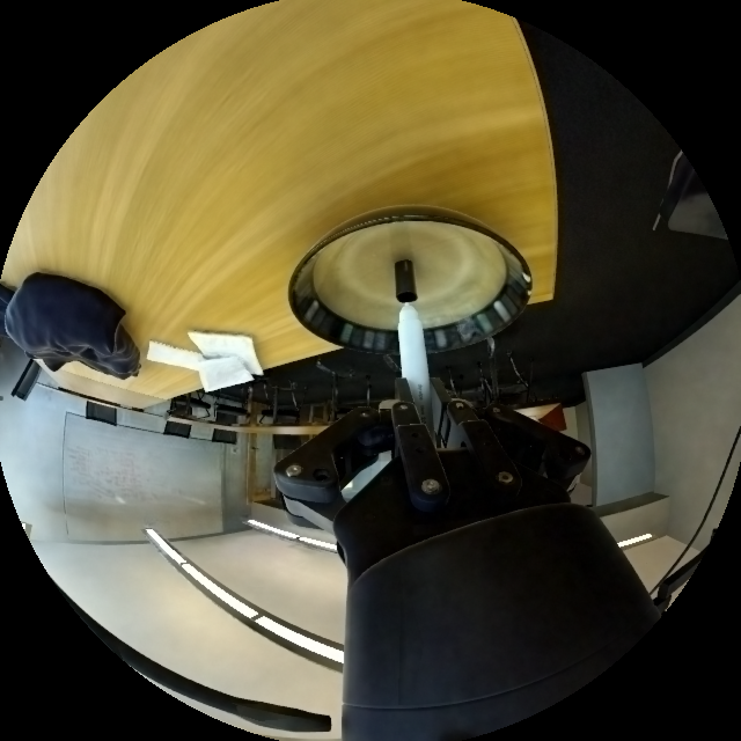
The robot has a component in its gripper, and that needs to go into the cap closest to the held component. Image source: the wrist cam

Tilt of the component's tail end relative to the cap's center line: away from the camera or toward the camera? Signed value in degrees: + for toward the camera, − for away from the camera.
12
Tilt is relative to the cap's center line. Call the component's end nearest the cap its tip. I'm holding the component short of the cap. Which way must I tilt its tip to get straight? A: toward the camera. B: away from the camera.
A
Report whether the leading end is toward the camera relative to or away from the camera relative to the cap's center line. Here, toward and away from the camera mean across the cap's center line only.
toward
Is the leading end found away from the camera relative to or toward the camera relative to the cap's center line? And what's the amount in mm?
4.2 mm toward
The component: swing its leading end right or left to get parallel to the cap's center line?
right
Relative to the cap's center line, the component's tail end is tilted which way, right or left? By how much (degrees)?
2 degrees right
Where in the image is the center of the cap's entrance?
(406, 297)
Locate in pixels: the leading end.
(406, 303)
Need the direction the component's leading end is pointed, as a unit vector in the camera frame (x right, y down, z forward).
[-0.01, -0.87, 0.49]
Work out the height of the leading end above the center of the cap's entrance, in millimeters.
8.4
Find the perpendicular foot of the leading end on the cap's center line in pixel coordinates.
(407, 305)
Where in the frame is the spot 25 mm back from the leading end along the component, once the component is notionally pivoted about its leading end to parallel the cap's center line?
(408, 330)
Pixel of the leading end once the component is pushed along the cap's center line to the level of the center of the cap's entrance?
(406, 294)
